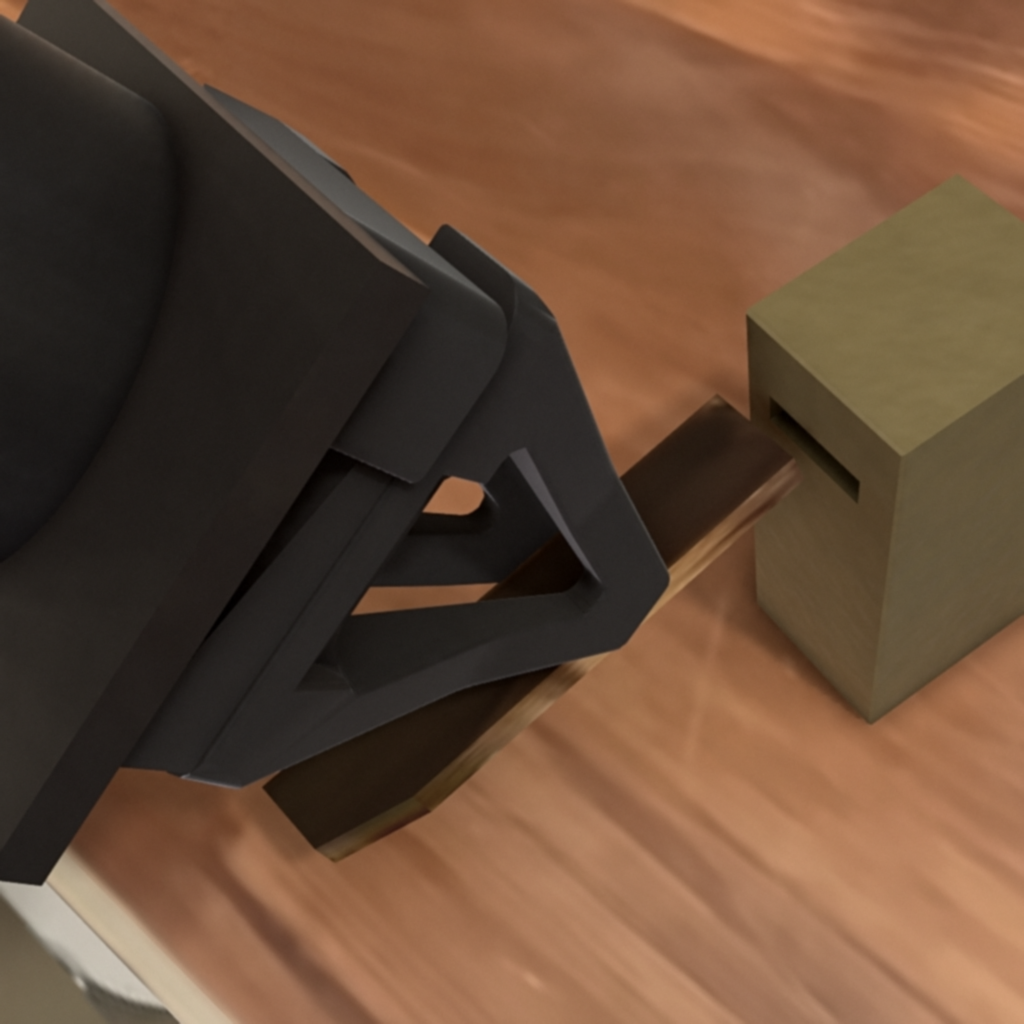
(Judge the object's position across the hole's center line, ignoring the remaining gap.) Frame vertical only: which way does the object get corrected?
Toward the bottom

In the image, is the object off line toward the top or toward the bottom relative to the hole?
Toward the top

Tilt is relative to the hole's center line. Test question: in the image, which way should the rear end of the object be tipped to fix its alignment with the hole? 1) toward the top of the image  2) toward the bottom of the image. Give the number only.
1

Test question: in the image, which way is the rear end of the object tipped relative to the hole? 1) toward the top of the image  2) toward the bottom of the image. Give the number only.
2

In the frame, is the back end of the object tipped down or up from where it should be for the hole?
down

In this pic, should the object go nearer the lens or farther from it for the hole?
Nearer

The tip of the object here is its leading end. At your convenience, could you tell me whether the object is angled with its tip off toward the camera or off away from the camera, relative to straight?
Toward
